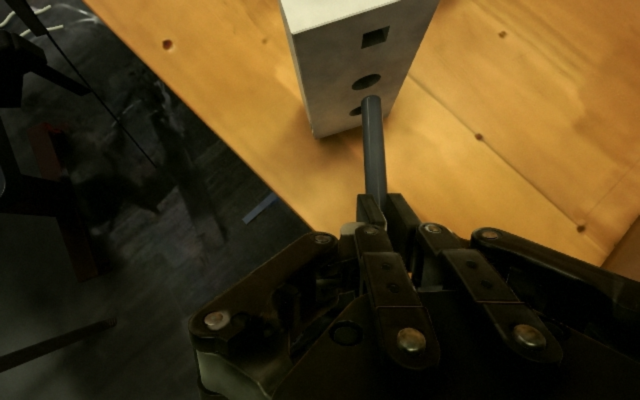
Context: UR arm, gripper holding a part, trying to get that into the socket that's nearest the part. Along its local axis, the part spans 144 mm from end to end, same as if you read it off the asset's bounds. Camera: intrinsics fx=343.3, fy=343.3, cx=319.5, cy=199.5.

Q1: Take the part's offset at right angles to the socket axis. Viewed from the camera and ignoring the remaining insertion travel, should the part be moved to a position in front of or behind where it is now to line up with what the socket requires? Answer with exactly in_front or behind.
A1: behind
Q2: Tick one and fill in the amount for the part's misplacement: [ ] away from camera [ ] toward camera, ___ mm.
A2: Toward camera, 3.6 mm
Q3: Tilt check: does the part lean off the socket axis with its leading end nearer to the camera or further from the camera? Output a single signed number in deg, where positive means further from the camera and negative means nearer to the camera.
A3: +12.0
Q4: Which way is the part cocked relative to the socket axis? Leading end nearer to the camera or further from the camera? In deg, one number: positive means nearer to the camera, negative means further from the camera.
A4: -12.0
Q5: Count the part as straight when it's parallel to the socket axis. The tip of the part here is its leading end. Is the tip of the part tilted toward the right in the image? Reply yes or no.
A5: yes
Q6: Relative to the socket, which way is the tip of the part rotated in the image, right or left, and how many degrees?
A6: Right, 13.1 degrees
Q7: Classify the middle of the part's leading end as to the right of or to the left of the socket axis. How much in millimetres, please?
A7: Left, 0.3 mm
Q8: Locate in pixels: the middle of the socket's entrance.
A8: (366, 82)
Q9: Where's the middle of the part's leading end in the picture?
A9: (371, 98)
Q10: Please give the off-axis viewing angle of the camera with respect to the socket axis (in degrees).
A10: 68.3 degrees
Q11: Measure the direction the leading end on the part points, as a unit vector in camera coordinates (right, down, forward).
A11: [-0.02, -0.97, 0.25]
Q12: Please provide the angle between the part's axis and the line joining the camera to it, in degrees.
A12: 59.8 degrees
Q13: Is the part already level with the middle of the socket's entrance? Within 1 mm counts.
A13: No
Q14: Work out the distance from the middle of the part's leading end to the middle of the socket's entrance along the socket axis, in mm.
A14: 11.3 mm
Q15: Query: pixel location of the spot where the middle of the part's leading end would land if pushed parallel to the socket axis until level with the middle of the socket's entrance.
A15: (364, 80)
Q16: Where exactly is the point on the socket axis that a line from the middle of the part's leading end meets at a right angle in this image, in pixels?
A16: (372, 100)
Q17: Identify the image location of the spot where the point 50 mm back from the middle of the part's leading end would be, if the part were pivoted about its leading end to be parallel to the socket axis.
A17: (400, 184)
